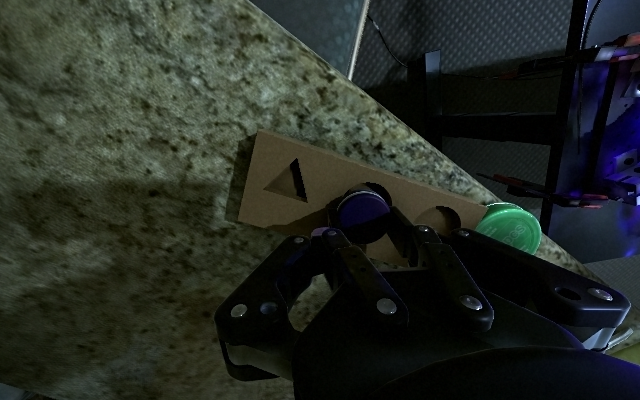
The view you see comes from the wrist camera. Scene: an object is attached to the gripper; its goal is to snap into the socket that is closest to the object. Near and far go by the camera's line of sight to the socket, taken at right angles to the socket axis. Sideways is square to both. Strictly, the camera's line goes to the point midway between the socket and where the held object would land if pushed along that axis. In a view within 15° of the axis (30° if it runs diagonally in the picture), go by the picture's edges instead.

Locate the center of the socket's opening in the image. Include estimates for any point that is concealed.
(365, 207)
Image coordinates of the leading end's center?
(360, 213)
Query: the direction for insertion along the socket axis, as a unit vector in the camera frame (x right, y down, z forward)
[-0.02, -0.34, 0.94]
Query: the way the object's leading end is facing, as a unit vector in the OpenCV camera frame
[-0.02, -0.34, 0.94]
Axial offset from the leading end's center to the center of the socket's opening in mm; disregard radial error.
1 mm
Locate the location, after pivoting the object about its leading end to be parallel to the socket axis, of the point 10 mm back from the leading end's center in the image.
(363, 218)
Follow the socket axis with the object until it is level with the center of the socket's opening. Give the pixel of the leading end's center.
(360, 213)
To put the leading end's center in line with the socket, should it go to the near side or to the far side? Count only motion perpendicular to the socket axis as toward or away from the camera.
Near side
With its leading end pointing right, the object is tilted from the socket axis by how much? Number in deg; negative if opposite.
0
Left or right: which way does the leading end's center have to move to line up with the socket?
Right
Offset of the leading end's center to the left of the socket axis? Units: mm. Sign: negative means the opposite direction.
6
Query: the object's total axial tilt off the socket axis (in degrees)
0
